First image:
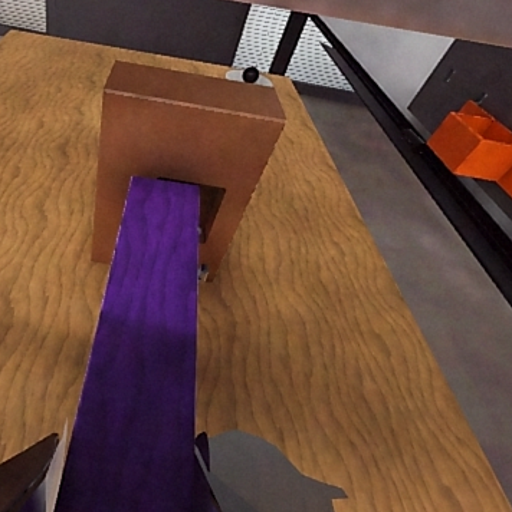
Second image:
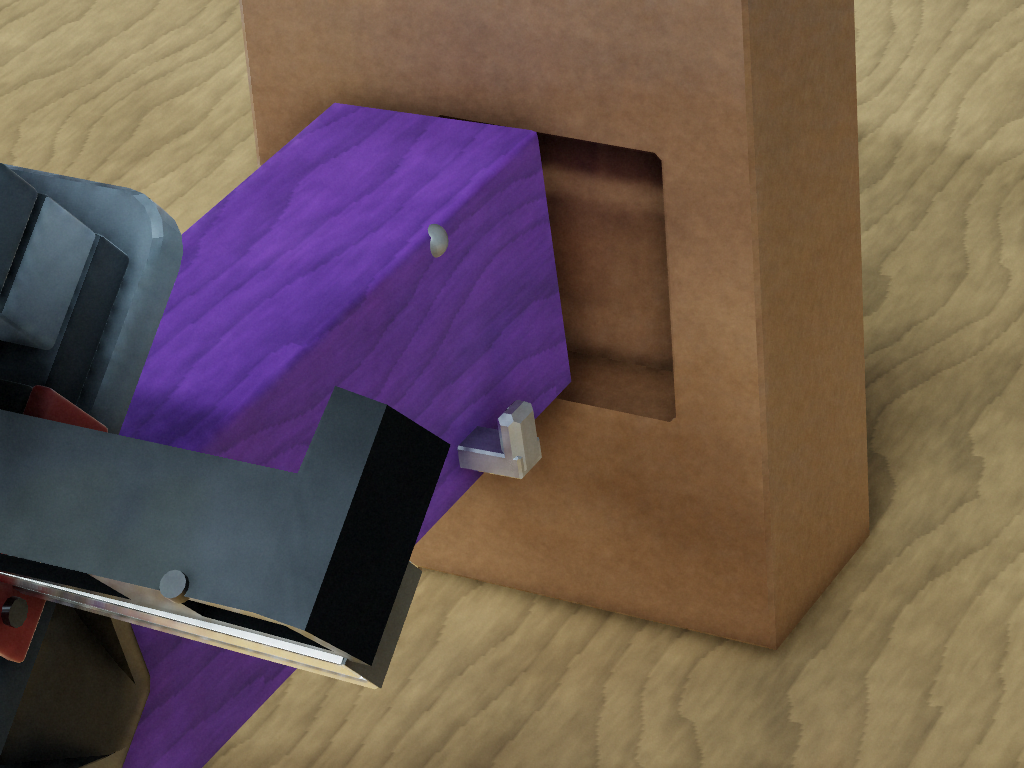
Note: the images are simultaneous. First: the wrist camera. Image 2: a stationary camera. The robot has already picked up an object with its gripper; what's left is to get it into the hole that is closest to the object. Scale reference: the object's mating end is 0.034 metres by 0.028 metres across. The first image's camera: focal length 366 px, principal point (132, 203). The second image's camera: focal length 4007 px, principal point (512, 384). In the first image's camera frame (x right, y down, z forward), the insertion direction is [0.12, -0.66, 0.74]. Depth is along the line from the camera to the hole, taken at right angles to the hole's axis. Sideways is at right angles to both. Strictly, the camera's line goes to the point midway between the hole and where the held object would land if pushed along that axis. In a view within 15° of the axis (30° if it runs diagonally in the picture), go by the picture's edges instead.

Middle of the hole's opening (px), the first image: (183, 212)
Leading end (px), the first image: (160, 209)
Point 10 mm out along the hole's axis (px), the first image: (182, 228)
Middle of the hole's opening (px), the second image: (555, 269)
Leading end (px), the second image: (454, 241)
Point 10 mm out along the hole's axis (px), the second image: (515, 308)
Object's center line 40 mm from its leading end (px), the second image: (275, 411)
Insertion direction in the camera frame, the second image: [0.47, -0.47, 0.75]
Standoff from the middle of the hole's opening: 4.5 mm
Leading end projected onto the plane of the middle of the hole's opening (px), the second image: (472, 225)
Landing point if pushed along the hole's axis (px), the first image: (161, 202)
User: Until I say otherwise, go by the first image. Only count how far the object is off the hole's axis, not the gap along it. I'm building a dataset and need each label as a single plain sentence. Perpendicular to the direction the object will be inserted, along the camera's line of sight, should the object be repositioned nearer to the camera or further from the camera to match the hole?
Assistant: It should be repositioned further from the camera.
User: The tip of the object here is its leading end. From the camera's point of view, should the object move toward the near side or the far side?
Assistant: Toward the far side.
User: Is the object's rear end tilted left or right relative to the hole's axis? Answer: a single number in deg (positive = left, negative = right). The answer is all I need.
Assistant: 1
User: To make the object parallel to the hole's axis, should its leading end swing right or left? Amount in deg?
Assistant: Left, 1°
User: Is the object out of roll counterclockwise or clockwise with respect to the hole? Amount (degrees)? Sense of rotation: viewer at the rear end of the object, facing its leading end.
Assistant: Counterclockwise, 3°
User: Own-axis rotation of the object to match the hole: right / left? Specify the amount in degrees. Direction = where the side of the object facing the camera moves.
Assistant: Right, 3°
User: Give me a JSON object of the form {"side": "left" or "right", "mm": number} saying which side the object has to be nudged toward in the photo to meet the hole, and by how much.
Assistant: {"side": "right", "mm": 10.1}
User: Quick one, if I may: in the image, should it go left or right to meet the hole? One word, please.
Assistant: right
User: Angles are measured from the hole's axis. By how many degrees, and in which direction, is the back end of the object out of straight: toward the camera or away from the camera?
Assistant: 2°, away from the camera
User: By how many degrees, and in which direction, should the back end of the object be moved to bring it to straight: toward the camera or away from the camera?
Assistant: 2°, toward the camera
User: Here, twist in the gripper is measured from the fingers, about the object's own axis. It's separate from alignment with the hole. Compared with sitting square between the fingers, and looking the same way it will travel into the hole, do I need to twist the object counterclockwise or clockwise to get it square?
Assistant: clockwise
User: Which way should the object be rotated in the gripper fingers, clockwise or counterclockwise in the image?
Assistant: Clockwise
